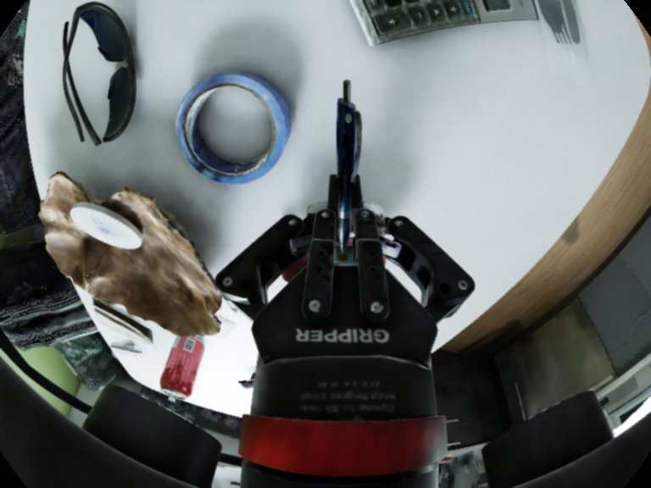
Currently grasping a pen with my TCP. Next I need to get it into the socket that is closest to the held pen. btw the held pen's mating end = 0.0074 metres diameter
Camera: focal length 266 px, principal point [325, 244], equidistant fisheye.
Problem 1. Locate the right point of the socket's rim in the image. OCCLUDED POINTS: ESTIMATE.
[348, 257]
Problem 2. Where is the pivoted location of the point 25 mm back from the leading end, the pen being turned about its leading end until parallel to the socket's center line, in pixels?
[343, 230]
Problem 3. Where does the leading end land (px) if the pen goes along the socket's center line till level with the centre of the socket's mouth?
[342, 257]
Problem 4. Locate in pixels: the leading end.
[342, 253]
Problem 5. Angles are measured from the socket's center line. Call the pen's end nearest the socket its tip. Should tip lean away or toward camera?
toward
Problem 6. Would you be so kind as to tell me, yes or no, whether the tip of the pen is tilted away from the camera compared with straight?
Yes
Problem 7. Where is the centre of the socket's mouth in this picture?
[343, 257]
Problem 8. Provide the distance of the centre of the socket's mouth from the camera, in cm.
23.0 cm
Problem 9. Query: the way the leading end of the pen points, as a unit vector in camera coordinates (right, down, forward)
[0.02, 0.67, 0.74]
